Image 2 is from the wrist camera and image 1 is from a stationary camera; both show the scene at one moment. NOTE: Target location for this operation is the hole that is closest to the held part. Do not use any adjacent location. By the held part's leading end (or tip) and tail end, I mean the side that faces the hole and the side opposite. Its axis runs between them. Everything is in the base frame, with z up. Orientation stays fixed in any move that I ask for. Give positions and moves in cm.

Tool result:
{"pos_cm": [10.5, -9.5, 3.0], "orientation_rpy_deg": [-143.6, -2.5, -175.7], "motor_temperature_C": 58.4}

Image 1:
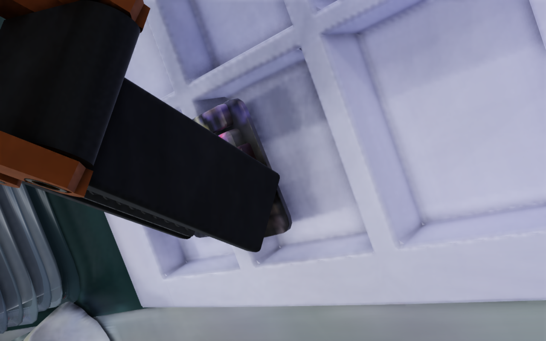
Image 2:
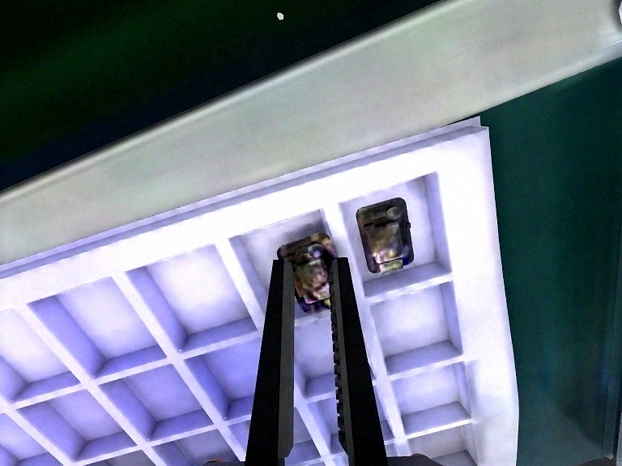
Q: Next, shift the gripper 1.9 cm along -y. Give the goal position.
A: [10.5, -11.4, 3.0]
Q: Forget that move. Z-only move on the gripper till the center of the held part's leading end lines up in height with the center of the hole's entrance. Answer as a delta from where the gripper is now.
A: [0.0, 0.0, -0.4]
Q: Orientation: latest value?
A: [-143.6, -2.5, -175.7]
